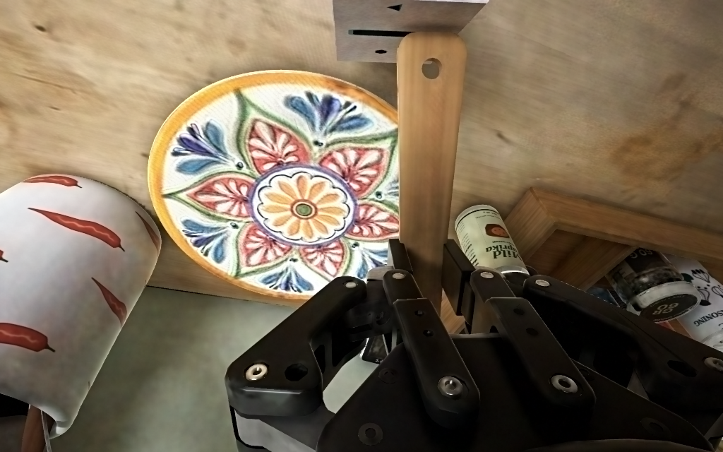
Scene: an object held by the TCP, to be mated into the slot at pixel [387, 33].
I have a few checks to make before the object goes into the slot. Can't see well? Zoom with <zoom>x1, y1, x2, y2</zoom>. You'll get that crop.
<zoom>280, 0, 570, 290</zoom>
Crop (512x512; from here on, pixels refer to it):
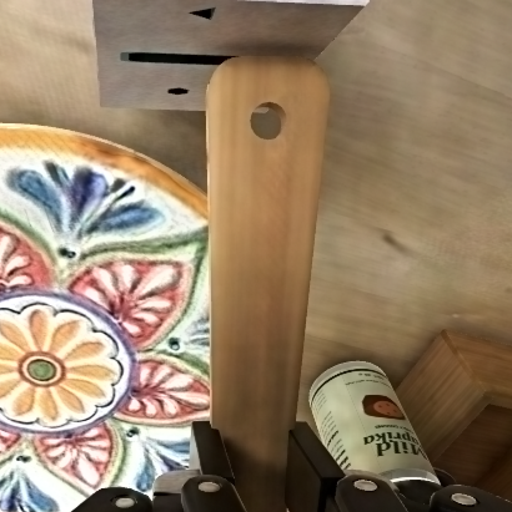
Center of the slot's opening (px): [189, 59]

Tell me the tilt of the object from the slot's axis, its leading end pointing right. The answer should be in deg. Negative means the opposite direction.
0
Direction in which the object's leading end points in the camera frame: [0.01, -0.97, -0.25]
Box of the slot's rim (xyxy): [128, 52, 250, 65]
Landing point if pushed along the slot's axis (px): [269, 49]

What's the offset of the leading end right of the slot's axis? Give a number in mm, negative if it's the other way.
+20

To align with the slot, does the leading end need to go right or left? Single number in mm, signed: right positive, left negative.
-20
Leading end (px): [269, 59]

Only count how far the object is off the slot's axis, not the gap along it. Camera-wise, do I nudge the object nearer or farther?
farther

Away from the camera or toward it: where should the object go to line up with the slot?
Away from it

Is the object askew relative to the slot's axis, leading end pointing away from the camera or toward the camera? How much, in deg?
Toward, 3°
